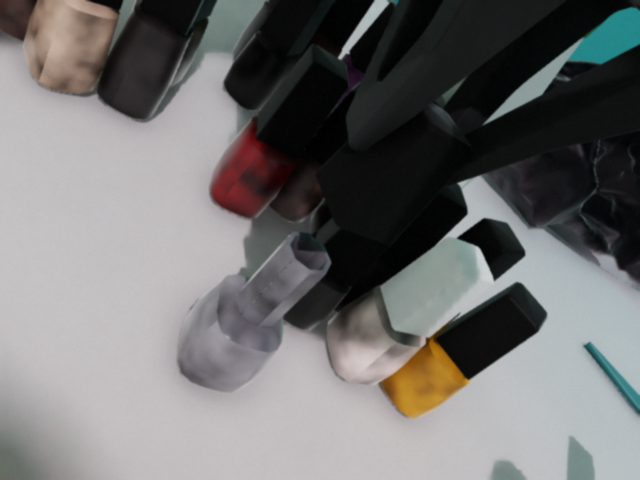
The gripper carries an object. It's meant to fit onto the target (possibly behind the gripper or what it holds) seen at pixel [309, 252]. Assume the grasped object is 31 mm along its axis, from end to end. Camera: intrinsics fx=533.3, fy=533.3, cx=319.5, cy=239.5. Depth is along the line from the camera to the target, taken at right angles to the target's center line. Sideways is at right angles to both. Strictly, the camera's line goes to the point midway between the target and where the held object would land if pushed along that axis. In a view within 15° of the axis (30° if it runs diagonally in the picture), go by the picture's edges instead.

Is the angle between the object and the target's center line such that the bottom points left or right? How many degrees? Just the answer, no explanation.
0 degrees
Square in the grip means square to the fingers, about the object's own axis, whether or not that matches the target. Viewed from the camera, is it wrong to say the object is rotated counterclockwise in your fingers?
No
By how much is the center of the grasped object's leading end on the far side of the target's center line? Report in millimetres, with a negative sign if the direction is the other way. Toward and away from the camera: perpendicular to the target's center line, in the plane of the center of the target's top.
0
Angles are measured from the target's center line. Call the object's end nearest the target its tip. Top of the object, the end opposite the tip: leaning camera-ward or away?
Away
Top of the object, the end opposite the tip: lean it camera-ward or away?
Camera-ward
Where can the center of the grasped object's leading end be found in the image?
[353, 208]
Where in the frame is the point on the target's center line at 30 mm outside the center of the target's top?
[377, 181]
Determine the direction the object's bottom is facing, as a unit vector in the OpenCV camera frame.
[-0.61, 0.63, 0.48]
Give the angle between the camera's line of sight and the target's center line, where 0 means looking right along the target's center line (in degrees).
53
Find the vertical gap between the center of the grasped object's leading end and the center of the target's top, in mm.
20
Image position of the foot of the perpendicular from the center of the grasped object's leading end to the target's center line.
[352, 207]
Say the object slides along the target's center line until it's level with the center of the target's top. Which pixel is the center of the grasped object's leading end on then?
[309, 254]
